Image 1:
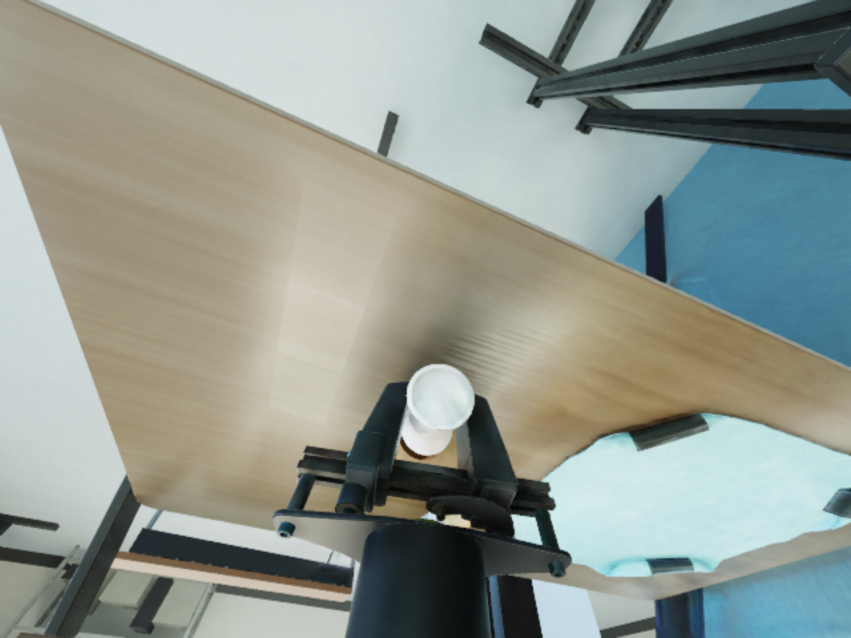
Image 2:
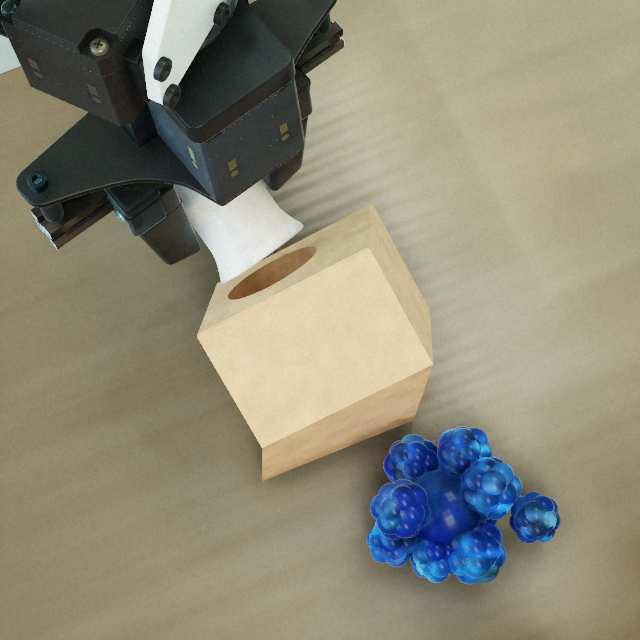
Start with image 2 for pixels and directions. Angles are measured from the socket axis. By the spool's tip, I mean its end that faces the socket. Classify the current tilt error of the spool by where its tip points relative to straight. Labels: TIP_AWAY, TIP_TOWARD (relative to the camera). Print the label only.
TIP_TOWARD
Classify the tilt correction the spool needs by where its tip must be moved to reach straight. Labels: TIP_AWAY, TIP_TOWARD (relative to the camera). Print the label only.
TIP_AWAY
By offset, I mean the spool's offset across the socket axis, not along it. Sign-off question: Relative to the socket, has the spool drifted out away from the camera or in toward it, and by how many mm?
Out away from the camera, 2 mm
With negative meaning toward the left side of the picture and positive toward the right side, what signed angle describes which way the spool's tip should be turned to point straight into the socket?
-6°
